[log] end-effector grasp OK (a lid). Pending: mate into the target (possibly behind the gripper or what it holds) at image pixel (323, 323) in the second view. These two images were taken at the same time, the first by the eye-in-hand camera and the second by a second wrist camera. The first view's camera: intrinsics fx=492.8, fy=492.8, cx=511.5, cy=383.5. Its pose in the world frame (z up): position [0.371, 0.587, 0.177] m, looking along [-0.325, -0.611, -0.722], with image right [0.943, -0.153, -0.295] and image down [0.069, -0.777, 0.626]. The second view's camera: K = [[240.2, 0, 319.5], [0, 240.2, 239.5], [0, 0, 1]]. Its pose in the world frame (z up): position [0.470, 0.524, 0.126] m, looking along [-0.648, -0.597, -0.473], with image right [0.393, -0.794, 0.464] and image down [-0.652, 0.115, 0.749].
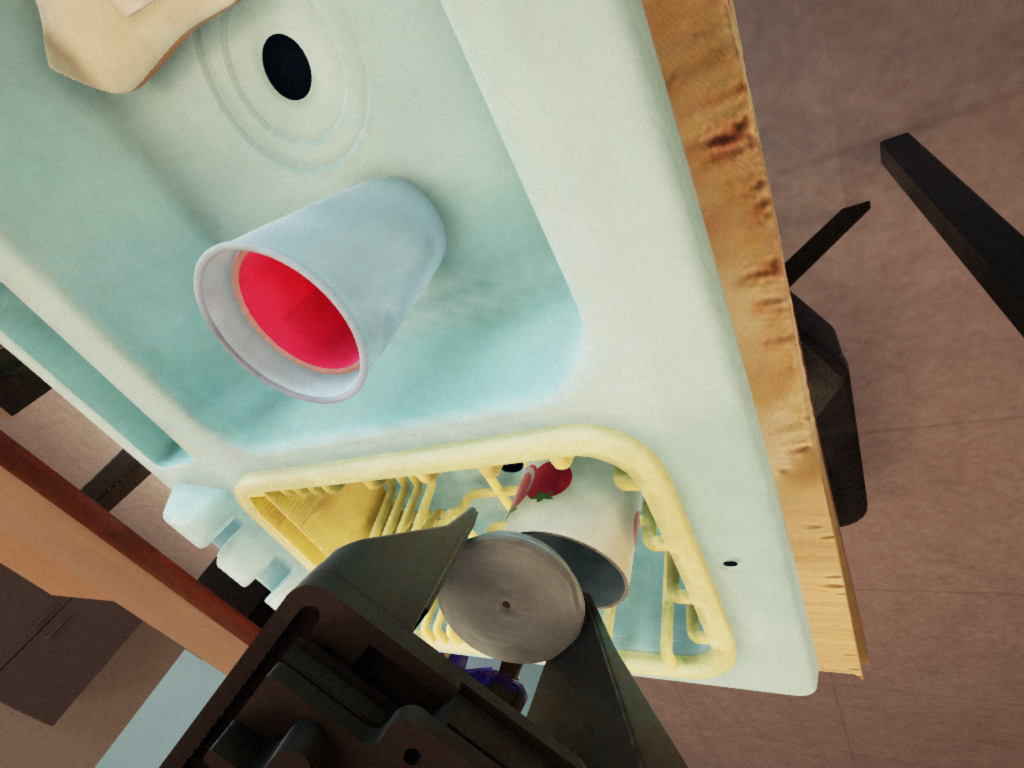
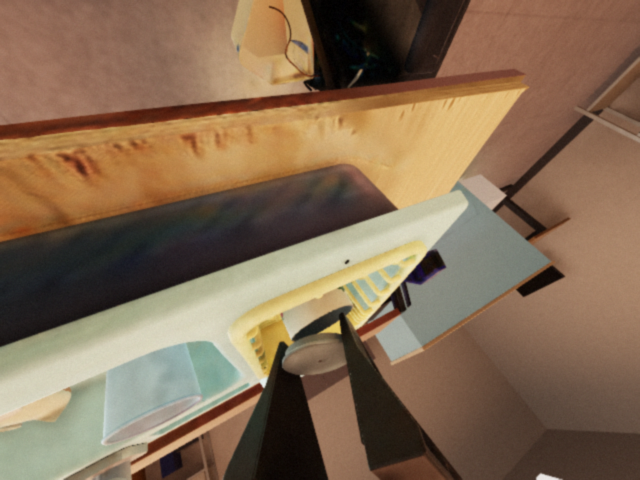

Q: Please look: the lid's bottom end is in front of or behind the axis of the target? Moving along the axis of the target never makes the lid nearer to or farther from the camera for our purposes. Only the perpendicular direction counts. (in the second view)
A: behind
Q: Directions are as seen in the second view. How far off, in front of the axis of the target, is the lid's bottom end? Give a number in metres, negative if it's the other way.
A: -0.0084
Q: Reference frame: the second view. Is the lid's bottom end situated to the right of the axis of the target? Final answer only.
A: no
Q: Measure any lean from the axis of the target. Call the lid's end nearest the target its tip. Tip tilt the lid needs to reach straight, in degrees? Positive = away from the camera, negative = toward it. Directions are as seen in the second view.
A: -17°
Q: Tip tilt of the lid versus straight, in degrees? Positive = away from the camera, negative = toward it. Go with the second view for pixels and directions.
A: +17°
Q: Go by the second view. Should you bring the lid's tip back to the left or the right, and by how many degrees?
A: The left, 15°
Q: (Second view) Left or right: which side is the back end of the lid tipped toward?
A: Left
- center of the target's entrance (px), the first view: (559, 572)
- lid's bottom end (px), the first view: (512, 587)
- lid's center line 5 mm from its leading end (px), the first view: (508, 598)
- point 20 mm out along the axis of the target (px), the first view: (544, 632)
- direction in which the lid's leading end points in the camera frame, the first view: [0.23, -0.29, 0.93]
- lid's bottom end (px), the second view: (318, 348)
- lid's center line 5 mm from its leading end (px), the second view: (319, 356)
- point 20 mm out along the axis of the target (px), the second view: (339, 353)
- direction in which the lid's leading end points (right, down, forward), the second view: [-0.17, -0.66, 0.73]
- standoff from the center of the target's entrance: 0.0105 m
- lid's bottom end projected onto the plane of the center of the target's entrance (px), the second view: (310, 333)
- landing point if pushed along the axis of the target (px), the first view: (522, 558)
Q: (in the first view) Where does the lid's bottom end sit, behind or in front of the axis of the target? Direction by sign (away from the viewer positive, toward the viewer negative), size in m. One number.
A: -0.0009
